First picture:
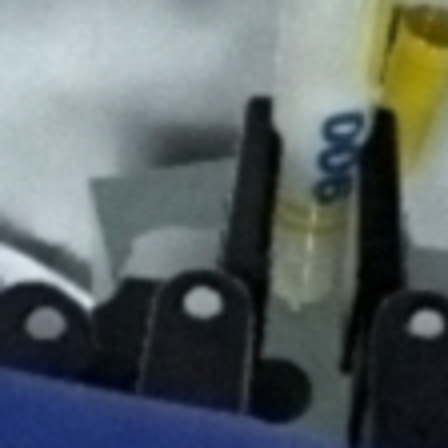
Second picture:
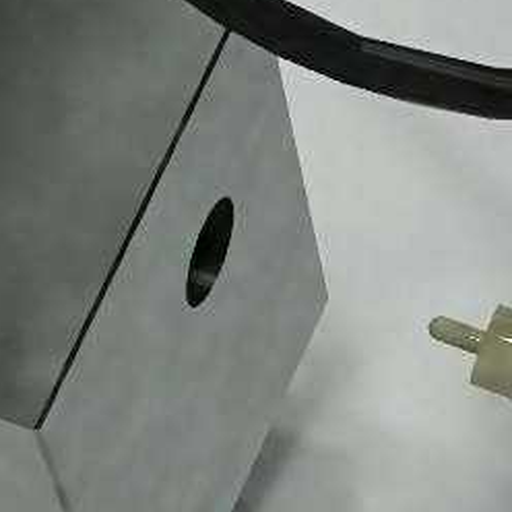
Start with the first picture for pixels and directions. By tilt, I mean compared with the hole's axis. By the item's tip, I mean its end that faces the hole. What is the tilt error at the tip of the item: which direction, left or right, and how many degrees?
Right, 5°

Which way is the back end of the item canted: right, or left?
It's canted left.

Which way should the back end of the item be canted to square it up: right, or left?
It should be canted right.

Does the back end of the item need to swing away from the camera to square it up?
No
